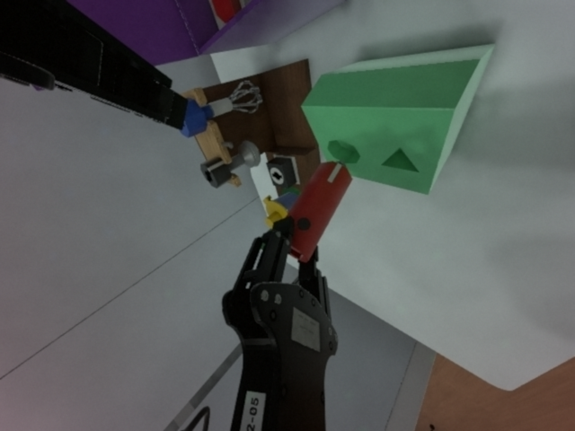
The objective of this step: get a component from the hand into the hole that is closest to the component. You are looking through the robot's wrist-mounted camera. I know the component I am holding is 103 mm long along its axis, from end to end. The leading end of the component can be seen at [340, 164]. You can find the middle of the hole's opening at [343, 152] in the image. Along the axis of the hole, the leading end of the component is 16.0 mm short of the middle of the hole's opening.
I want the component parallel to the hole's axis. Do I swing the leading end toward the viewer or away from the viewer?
Toward
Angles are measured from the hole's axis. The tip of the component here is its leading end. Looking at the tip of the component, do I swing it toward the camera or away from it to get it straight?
Toward
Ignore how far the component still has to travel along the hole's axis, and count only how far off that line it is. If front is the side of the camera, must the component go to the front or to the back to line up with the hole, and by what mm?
To the back, 5.6 mm.
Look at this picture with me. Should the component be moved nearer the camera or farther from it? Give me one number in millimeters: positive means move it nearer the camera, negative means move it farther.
-5.6 mm
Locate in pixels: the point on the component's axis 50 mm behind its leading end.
[318, 201]
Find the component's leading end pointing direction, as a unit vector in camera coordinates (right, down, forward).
[0.51, -0.78, 0.35]
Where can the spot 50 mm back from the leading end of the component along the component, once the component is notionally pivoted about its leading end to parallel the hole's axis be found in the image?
[316, 206]
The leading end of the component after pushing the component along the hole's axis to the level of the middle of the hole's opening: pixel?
[348, 151]
